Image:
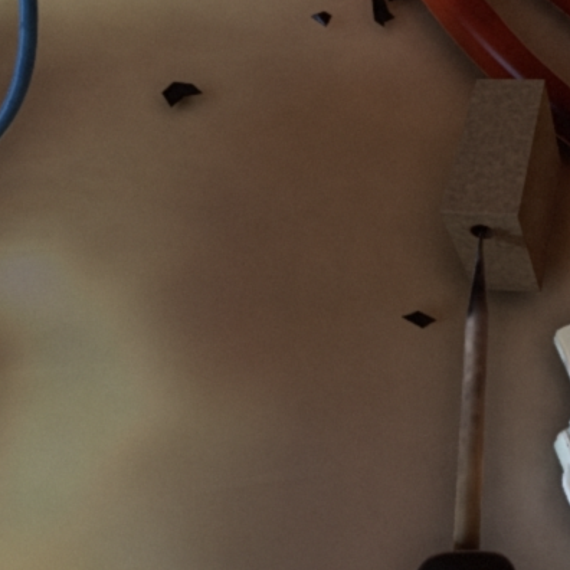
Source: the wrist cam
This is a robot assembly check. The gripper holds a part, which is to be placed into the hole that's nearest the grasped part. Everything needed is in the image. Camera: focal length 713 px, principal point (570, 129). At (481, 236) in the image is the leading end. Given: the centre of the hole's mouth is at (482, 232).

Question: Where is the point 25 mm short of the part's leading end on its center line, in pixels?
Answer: (476, 342)
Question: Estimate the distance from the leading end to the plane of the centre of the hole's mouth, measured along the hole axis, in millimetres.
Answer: 2.3
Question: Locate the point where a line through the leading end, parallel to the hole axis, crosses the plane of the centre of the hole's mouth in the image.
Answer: (483, 227)
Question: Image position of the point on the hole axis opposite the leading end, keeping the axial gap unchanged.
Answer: (480, 240)
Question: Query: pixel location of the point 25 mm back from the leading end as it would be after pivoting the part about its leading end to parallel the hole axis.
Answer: (457, 339)
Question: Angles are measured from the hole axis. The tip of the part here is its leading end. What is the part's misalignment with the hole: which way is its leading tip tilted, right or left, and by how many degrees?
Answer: Left, 9 degrees
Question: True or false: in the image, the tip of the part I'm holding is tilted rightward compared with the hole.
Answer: False
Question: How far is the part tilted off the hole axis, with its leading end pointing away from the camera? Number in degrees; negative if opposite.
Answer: -1
